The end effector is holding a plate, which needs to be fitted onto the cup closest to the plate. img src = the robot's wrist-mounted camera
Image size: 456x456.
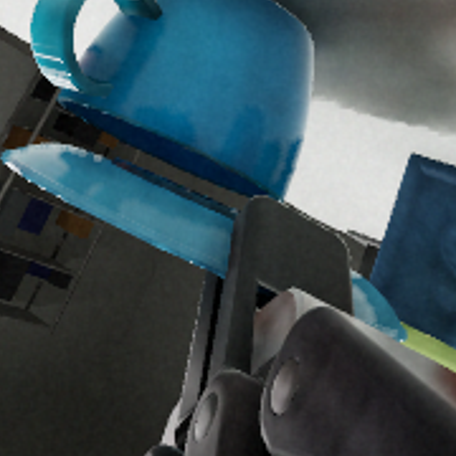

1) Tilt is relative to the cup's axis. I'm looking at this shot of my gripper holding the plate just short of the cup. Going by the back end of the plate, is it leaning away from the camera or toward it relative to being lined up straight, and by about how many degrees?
Away from the camera, 4°
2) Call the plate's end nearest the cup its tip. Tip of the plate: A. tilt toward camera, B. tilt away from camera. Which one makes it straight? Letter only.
B
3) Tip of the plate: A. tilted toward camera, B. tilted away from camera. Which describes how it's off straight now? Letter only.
A
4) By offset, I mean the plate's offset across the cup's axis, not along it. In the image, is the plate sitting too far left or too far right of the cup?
Right
